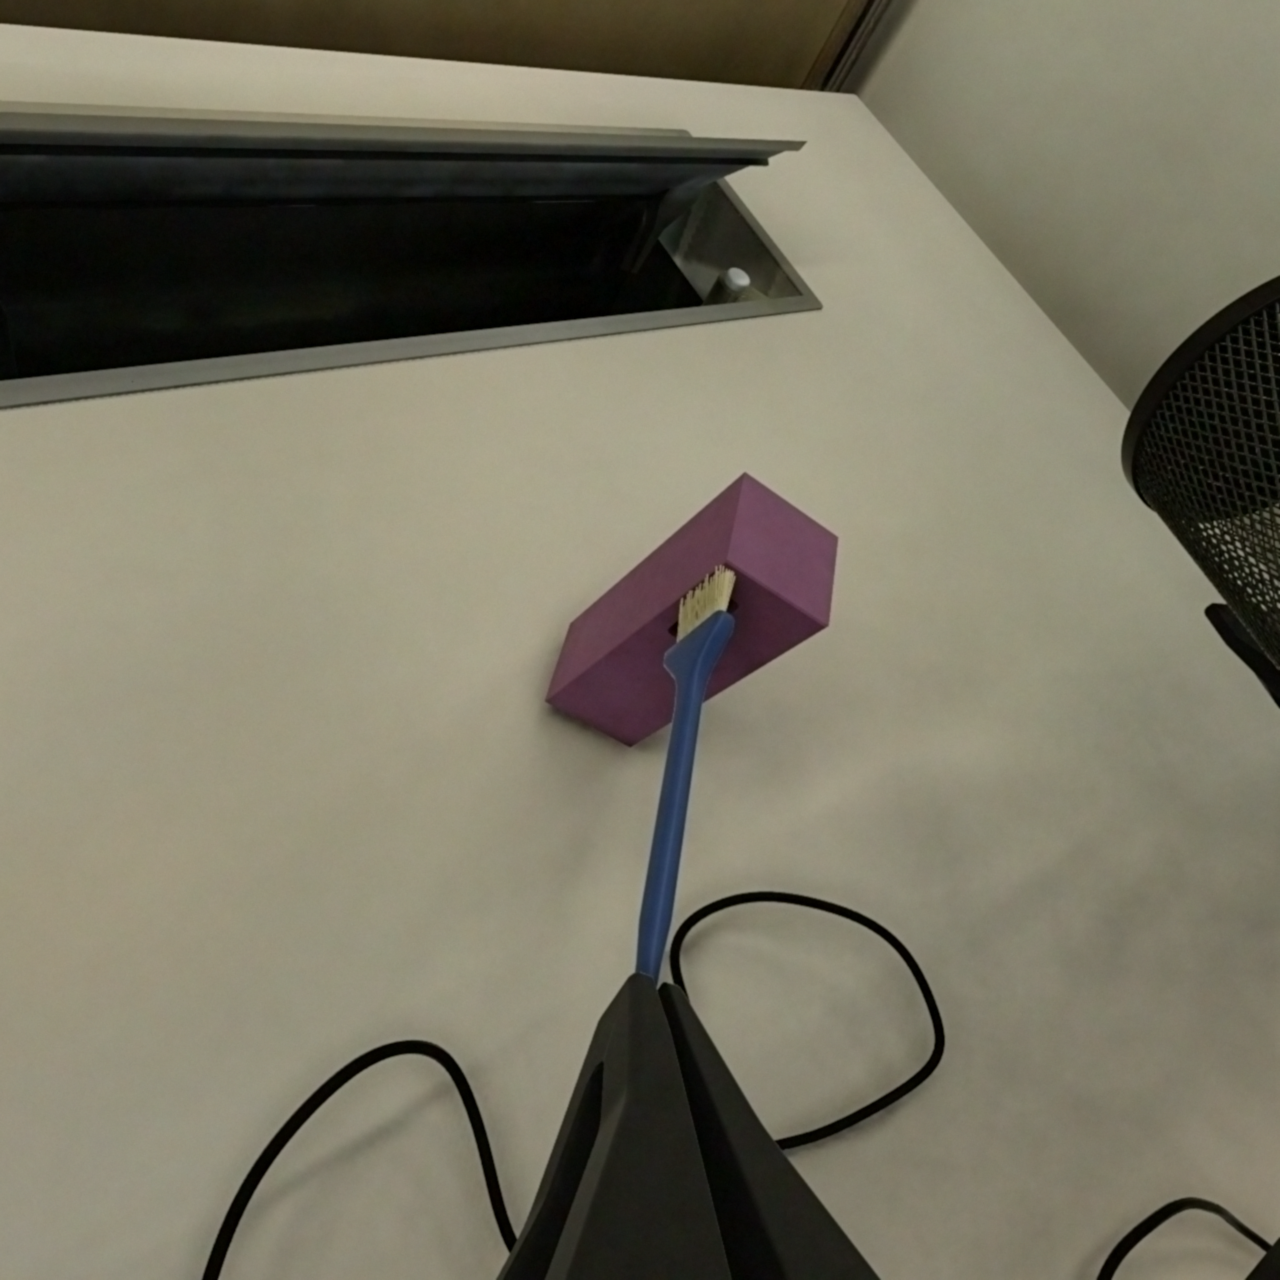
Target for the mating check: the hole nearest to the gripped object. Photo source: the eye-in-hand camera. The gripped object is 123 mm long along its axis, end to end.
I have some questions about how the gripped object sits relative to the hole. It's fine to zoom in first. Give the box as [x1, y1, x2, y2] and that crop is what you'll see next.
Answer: [410, 400, 960, 950]
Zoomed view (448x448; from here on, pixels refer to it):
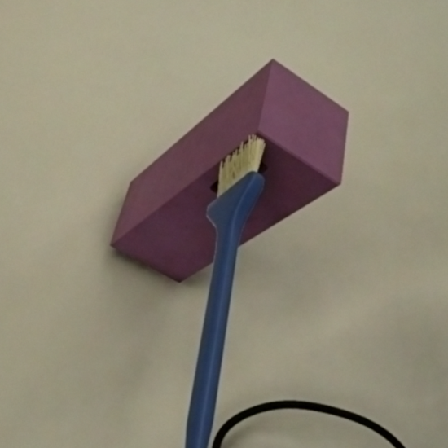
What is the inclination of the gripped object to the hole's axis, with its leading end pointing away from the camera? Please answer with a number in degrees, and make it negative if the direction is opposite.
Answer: 7
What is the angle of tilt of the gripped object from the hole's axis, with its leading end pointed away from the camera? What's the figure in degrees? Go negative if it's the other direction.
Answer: 7
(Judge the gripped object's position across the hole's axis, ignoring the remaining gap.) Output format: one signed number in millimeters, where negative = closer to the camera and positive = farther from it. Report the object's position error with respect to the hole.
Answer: -15.5
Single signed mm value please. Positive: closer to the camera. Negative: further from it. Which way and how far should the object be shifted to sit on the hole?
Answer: -15.5
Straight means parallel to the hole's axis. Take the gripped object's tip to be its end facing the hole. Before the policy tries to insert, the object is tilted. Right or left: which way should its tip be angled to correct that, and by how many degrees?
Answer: Right, 2 degrees
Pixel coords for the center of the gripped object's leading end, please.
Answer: (241, 153)
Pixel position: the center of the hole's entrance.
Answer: (238, 178)
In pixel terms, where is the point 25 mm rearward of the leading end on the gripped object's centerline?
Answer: (231, 213)
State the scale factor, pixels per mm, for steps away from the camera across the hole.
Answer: 2.0
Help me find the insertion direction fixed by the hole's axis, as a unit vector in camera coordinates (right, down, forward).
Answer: [0.21, -0.77, 0.60]
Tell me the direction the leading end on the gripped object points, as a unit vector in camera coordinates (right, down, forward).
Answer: [0.16, -0.71, 0.69]
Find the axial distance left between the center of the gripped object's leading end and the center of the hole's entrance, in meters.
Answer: 0.0028
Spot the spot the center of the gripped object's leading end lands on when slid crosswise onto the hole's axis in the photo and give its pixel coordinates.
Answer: (236, 184)
